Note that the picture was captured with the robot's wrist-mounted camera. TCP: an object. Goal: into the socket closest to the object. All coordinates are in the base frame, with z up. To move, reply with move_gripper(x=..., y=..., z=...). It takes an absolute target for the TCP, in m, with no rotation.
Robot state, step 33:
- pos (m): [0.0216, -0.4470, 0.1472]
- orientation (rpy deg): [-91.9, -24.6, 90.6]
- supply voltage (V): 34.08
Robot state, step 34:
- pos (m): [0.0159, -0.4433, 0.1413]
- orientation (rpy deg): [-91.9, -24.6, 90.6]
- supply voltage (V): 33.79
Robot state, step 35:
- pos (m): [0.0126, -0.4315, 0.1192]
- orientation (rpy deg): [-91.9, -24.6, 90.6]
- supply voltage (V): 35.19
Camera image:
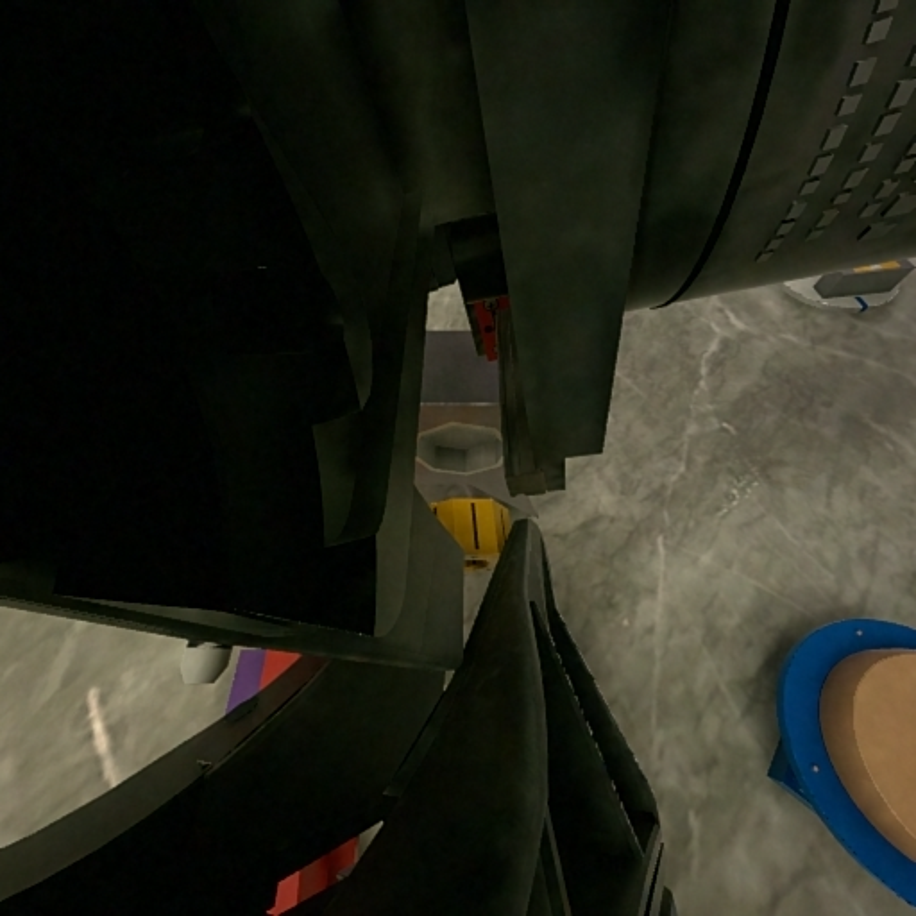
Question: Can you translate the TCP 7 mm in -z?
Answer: move_gripper(x=0.0126, y=-0.4315, z=0.1122)
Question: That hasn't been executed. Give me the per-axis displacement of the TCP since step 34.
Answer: [-0.0033, 0.0118, -0.0221]
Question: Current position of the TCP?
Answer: [0.0126, -0.4315, 0.1192]
